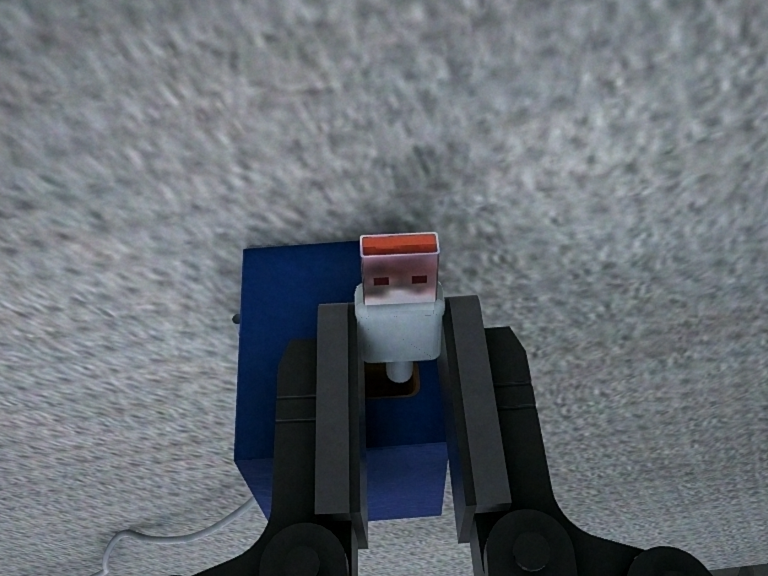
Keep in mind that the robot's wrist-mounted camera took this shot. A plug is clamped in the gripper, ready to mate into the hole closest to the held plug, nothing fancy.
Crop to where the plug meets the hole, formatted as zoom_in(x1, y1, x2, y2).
zoom_in(260, 170, 500, 410)
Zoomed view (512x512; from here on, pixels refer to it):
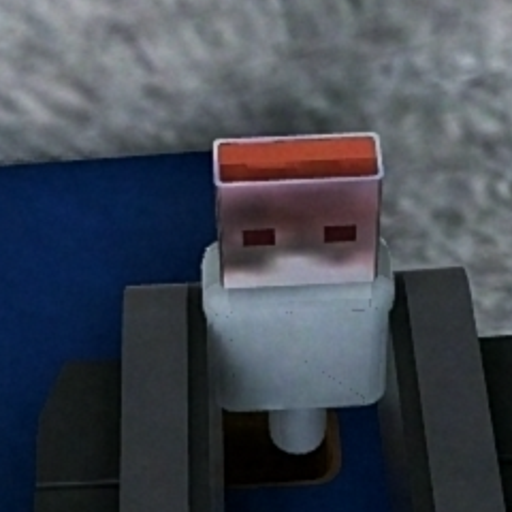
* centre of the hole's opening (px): [245, 445]
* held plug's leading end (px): [297, 431]
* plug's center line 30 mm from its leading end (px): [297, 219]
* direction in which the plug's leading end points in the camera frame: [0.02, 0.62, 0.78]
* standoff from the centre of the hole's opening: 2.7 mm
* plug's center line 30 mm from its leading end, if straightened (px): [292, 248]
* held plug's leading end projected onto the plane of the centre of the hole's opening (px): [298, 445]
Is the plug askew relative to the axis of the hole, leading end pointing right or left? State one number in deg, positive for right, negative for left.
-1
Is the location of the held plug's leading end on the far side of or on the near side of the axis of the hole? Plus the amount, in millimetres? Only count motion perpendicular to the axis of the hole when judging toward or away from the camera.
near side, 0.3 mm
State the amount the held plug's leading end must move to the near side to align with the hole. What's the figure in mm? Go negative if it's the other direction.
-0.3
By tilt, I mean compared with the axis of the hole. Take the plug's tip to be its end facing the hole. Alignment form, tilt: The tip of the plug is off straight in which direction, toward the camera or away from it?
The tip is off straight by 5° toward the camera.
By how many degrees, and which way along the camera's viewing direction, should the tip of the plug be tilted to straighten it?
5° away from the camera
